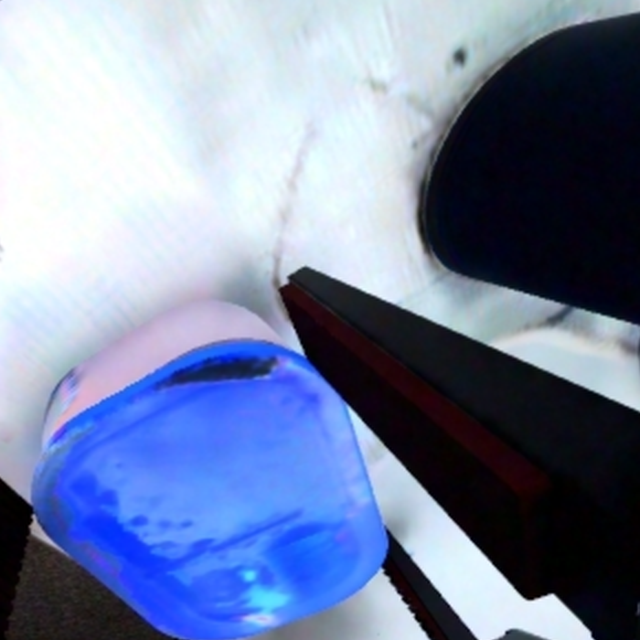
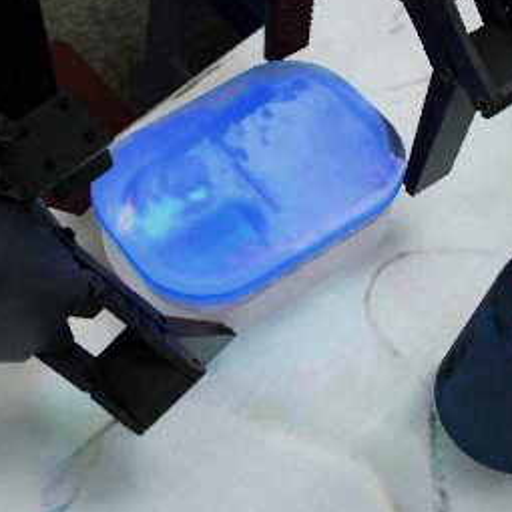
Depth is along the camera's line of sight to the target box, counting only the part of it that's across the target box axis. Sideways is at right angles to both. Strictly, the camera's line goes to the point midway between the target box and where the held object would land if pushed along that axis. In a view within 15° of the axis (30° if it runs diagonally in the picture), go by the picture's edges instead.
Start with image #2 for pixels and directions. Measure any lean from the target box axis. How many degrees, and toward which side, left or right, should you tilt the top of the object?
3 degrees, right

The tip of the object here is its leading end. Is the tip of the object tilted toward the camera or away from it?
toward
